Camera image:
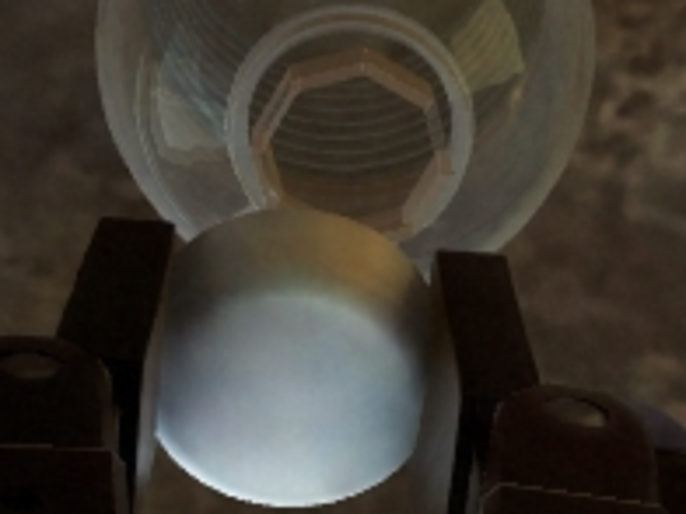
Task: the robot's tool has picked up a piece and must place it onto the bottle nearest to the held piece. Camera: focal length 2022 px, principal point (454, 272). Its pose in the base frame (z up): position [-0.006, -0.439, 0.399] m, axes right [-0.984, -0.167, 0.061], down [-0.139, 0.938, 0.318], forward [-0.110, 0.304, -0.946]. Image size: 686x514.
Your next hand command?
Swing the piece's tail end 14.4° closer to the camera, pivoting on its leading end. Move the piece 5.9 mm right and 7.7 mm closer to the camera. Then slide it straight on.
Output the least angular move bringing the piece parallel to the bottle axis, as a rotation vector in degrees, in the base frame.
[14, 1, 0]
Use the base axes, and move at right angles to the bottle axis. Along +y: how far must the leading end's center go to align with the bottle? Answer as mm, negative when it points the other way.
-8.5
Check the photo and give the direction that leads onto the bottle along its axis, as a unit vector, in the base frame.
[0.00, 0.00, -1.00]
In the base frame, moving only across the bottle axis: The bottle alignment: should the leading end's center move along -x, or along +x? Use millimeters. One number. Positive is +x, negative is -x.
-4.7
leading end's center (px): (293, 330)
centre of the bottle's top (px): (352, 161)
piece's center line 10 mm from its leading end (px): (289, 394)
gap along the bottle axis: 31.0 mm
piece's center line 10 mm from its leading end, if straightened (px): (291, 369)
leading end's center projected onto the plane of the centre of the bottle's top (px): (297, 230)
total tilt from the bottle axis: 14.4°
